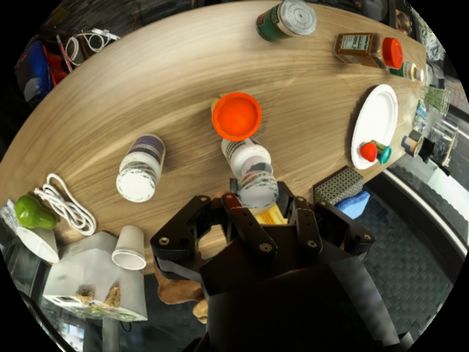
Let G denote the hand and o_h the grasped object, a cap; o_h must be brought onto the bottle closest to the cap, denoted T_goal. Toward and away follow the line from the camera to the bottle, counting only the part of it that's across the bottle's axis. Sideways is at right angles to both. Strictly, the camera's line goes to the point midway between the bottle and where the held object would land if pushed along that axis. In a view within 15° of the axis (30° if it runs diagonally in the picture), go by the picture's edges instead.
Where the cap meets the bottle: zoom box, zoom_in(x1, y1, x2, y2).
zoom_in(190, 150, 290, 250)
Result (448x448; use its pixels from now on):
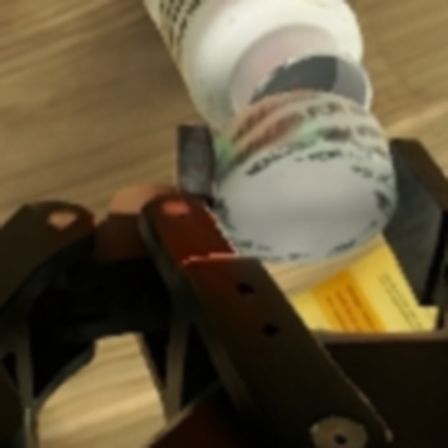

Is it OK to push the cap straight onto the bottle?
Not yet. Swing the cap's rear end 17° right, pivoting on its leading end. Move the cap 7.4 mm right and 2.3 mm towards the camera. Then push it straight on.
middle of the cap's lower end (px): (299, 152)
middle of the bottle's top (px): (310, 110)
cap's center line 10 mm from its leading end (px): (303, 186)
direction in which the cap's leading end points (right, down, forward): [0.00, -0.67, 0.74]
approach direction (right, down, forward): [-0.27, -0.54, 0.80]
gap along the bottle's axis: 7.0 mm
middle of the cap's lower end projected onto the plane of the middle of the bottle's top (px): (287, 135)
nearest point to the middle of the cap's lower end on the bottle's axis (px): (322, 127)
